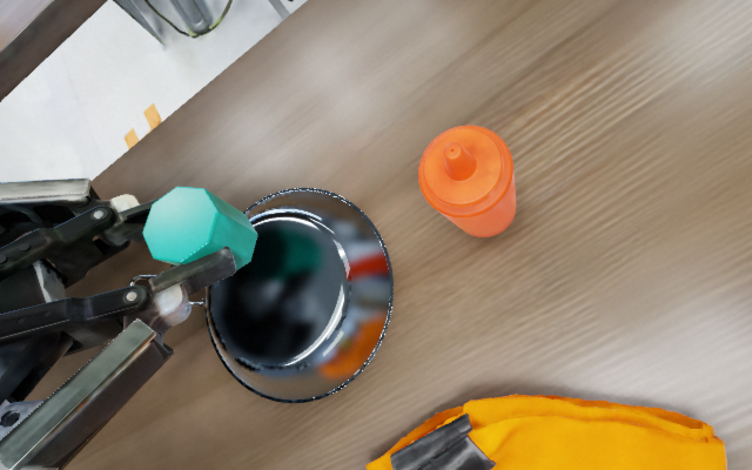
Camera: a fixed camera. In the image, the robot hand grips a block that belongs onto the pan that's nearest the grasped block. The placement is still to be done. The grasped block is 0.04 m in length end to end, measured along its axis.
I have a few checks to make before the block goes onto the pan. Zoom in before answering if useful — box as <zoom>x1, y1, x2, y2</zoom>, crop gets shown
<zoom>50, 40, 440, 430</zoom>
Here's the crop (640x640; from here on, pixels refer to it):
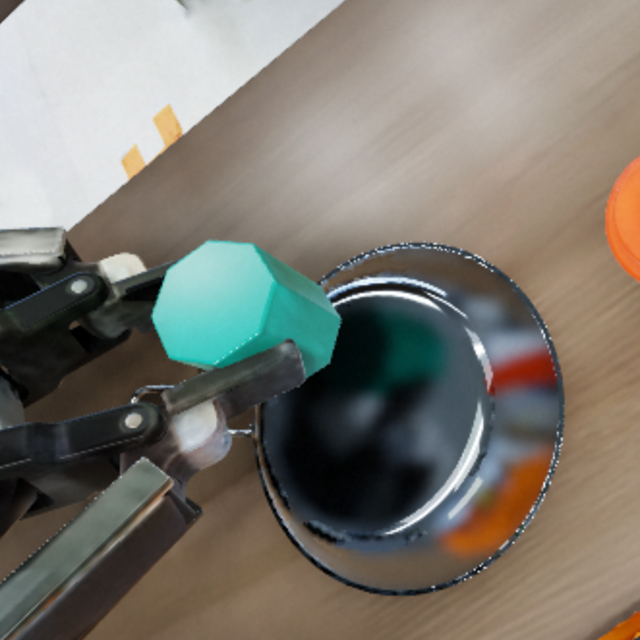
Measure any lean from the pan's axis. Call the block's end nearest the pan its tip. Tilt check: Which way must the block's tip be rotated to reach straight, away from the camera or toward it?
The tip must be rotated 6° toward the camera.
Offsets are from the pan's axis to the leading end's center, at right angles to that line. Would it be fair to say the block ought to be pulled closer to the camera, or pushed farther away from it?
pulled
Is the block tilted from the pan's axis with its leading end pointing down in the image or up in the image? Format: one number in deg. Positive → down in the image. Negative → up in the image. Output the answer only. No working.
7
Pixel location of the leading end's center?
(288, 335)
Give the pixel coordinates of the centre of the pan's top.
(362, 409)
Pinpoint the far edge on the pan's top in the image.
(262, 391)
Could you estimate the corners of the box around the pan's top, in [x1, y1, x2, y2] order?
[259, 286, 479, 540]
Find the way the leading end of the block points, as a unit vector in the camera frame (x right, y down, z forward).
[0.20, 0.27, 0.94]
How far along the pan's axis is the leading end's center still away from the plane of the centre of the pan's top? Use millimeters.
18.7 mm
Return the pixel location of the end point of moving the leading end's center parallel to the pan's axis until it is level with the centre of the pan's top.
(321, 342)
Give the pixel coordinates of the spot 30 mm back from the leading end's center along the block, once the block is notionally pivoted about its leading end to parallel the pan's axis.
(222, 320)
